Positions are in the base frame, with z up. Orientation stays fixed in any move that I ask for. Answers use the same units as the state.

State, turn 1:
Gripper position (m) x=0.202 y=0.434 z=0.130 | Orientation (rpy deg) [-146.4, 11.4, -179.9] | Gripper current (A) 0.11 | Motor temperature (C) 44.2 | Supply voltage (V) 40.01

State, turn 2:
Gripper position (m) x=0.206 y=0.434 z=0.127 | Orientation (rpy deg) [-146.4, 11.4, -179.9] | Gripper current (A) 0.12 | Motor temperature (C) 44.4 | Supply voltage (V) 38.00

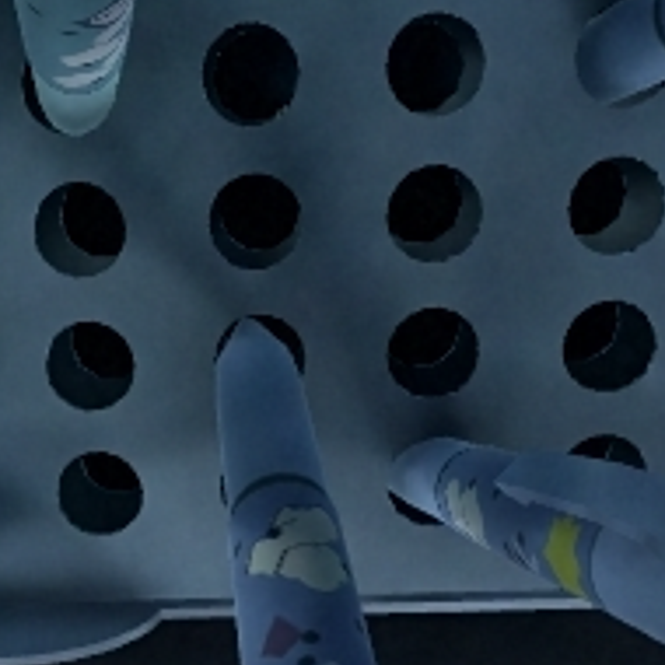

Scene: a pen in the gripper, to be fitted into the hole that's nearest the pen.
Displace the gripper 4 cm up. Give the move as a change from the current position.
x=0.000 y=0.000 z=0.040
